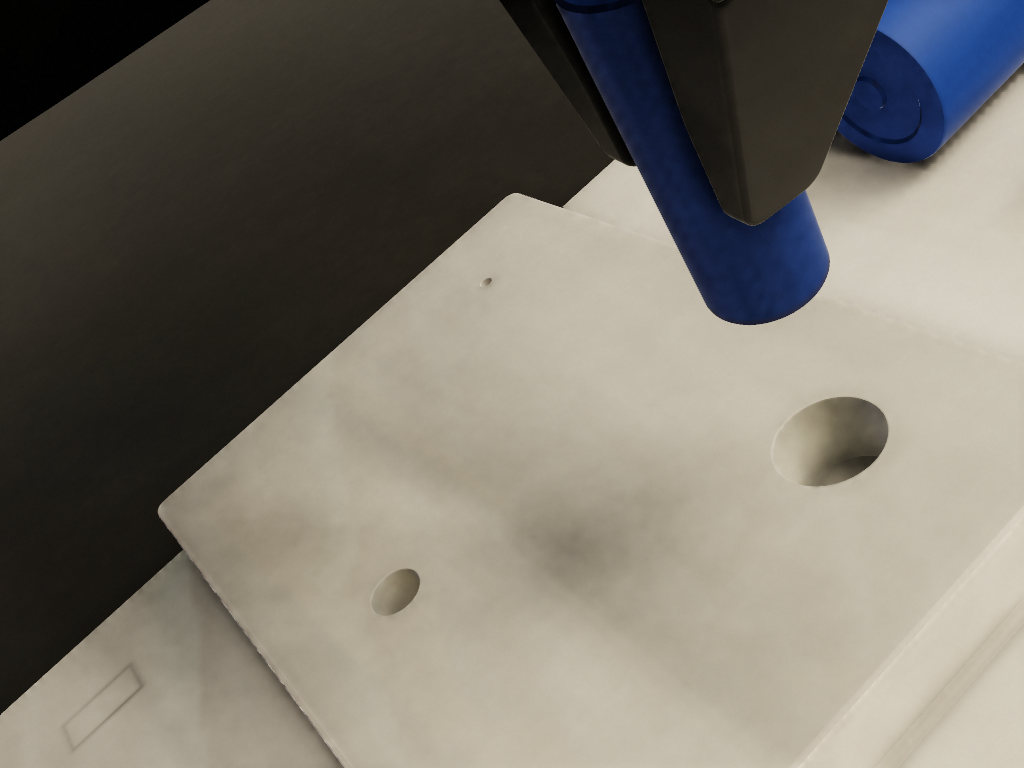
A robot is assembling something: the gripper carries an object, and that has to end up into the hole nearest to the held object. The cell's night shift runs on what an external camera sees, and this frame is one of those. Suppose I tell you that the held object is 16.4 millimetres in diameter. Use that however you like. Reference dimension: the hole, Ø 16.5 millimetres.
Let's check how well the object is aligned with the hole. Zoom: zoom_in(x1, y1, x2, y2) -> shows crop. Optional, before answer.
zoom_in(564, 110, 1024, 570)
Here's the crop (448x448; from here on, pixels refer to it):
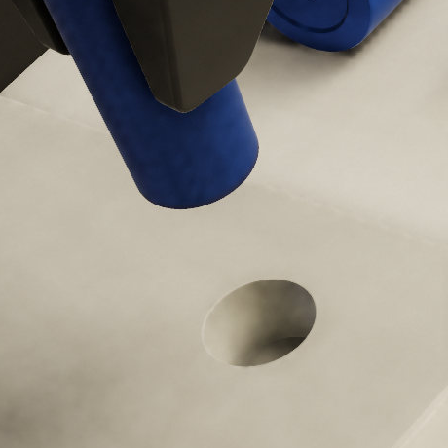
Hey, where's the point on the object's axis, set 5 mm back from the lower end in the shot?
(185, 136)
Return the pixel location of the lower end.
(196, 161)
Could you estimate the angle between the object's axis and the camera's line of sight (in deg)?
45
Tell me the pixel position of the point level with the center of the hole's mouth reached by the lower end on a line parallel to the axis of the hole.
(273, 327)
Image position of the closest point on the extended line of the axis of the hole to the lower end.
(179, 157)
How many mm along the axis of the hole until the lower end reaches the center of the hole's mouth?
33 mm
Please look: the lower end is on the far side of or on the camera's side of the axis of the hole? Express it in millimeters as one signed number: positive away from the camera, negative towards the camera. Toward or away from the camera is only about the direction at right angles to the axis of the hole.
-3
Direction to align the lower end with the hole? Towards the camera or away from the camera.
Away
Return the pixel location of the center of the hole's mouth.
(257, 321)
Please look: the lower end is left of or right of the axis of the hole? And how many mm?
2 mm right
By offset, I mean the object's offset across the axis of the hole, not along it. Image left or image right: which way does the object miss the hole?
Image right
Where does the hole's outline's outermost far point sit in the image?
(241, 285)
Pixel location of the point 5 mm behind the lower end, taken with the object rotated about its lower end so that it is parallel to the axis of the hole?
(182, 133)
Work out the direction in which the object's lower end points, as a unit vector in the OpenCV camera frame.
[0.43, 0.58, 0.69]
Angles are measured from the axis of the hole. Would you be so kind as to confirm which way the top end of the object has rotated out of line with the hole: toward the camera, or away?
Toward
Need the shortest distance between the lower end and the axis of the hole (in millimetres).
3
